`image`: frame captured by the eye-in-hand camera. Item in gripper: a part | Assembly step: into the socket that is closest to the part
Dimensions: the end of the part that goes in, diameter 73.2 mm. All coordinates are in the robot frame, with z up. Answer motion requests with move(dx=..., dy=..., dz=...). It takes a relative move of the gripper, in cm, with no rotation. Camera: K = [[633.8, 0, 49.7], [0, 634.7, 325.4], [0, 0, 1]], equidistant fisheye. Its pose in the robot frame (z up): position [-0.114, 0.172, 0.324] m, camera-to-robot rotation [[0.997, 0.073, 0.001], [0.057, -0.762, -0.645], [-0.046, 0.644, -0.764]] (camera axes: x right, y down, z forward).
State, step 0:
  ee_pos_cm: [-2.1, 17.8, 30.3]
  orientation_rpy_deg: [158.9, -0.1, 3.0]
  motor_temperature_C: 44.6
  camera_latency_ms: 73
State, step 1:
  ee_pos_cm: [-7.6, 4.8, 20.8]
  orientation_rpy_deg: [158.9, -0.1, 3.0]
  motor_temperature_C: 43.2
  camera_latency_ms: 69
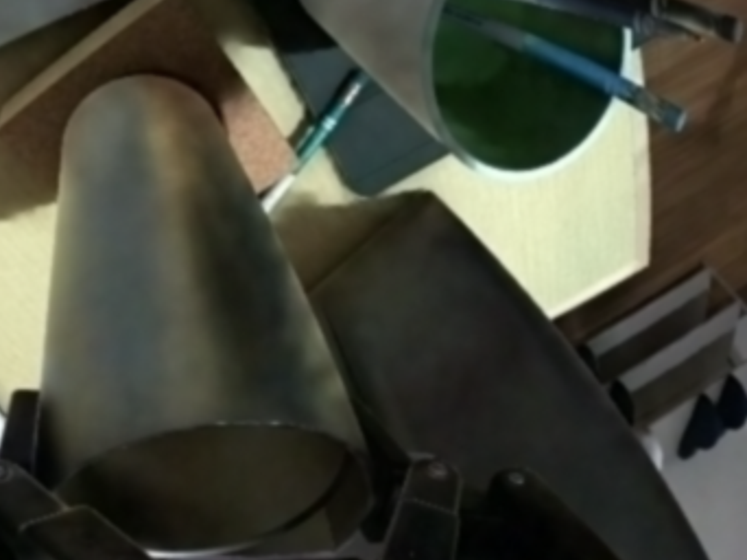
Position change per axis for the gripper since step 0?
[-5.5, -13.0, -9.5]
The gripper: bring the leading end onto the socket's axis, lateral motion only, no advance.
move(dx=0.7, dy=-0.6, dz=0.0)
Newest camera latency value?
69 ms
